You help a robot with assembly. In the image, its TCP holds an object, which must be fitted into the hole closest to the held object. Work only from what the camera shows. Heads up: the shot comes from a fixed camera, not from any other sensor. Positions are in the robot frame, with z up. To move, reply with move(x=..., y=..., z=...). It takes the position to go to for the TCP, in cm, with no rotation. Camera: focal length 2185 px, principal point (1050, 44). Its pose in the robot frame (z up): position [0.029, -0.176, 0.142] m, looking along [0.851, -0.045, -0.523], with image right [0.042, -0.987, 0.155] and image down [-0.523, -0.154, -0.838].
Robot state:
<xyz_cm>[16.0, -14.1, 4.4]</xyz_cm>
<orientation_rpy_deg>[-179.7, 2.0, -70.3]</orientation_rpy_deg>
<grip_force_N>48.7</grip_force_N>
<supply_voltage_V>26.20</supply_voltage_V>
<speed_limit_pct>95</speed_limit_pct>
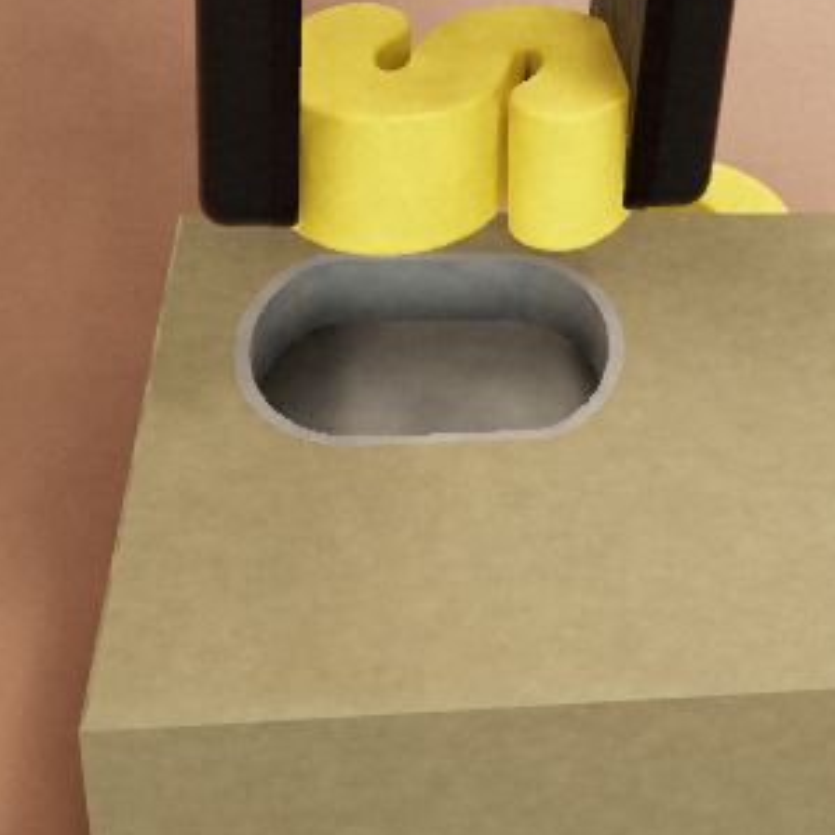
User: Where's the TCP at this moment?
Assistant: [16.0, -14.1, 4.4]
